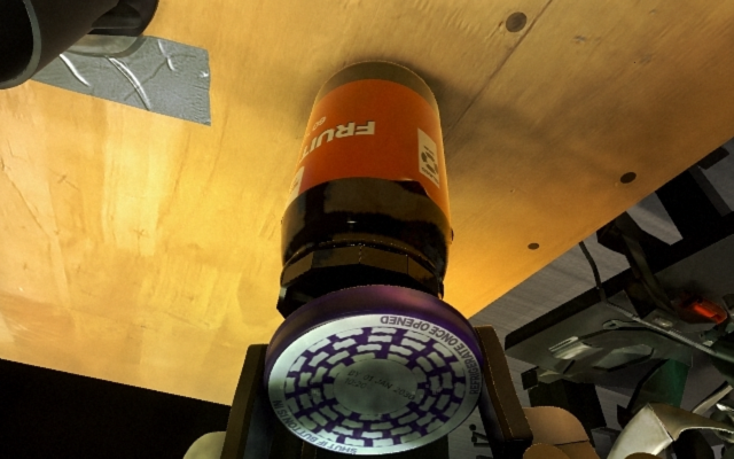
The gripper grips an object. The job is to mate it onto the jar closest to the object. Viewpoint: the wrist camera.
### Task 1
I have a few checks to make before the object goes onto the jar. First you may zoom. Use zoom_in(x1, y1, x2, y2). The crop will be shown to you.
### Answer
zoom_in(200, 40, 600, 440)
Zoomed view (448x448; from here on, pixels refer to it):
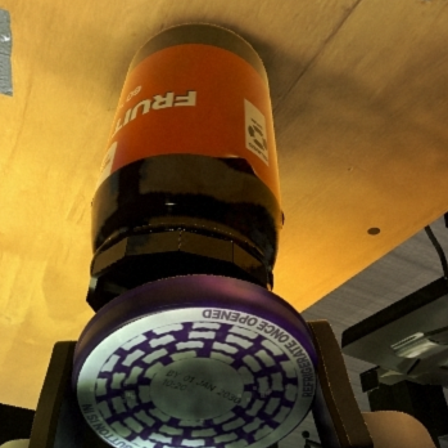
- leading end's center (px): (195, 368)
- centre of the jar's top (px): (179, 307)
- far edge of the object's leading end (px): (191, 439)
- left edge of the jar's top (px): (86, 300)
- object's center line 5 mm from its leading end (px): (196, 383)
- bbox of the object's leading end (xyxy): [74, 273, 315, 439]
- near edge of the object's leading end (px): (199, 273)
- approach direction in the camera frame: [0.06, -0.75, 0.66]
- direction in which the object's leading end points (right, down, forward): [-0.03, -0.51, 0.86]
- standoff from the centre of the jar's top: 22 mm
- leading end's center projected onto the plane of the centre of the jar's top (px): (199, 298)

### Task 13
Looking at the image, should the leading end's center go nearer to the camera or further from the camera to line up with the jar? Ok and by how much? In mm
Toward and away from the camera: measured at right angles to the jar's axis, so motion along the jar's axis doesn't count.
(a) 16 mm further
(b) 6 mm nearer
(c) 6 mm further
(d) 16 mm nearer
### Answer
c

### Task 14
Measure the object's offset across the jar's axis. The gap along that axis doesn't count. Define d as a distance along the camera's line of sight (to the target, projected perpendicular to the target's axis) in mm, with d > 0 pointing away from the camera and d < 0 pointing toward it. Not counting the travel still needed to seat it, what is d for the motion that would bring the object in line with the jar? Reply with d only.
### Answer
6

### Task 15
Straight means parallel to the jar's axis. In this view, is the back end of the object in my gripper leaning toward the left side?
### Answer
No

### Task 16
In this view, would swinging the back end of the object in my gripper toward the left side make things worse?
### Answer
No

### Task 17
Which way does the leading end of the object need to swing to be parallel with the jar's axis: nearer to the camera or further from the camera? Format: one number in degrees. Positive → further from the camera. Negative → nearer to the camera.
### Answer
-18.0

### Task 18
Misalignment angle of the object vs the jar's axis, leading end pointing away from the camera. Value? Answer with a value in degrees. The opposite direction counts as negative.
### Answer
+18.0
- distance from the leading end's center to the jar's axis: 9 mm
